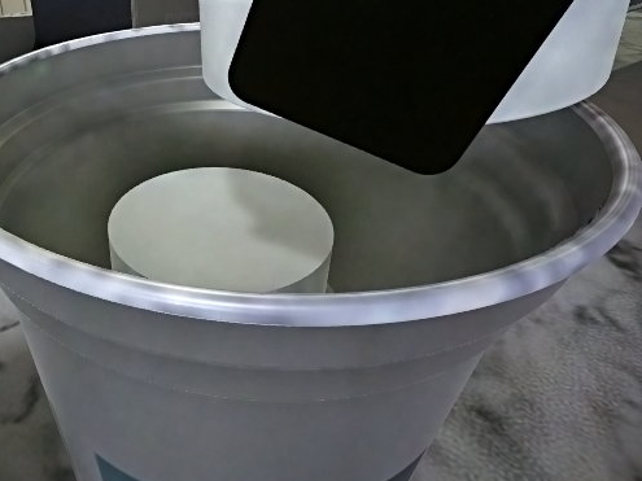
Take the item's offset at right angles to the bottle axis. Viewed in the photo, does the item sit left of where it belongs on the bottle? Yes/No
No
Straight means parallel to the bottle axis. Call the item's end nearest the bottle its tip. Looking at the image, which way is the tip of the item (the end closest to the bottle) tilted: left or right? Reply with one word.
right
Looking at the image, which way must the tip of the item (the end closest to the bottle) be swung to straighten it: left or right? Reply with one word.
left
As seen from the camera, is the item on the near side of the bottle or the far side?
near
